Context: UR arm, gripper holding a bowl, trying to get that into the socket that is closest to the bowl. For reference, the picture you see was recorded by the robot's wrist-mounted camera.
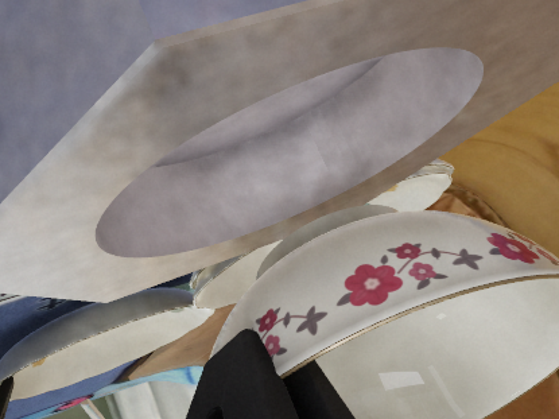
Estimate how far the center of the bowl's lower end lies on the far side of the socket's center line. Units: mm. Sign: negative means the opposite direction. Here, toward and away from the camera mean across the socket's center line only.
+31.6
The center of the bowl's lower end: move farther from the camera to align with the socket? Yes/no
No
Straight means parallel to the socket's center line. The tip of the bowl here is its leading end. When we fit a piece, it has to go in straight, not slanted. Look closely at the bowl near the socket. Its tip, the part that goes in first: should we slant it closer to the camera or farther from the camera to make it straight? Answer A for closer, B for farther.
A
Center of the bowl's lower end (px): (332, 256)
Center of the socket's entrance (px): (291, 167)
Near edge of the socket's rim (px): (260, 100)
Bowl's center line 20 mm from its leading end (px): (367, 329)
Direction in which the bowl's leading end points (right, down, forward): [-0.33, -0.77, 0.54]
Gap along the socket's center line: 14.9 mm
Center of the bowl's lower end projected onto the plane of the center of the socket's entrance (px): (306, 200)
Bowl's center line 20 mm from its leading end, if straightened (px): (368, 335)
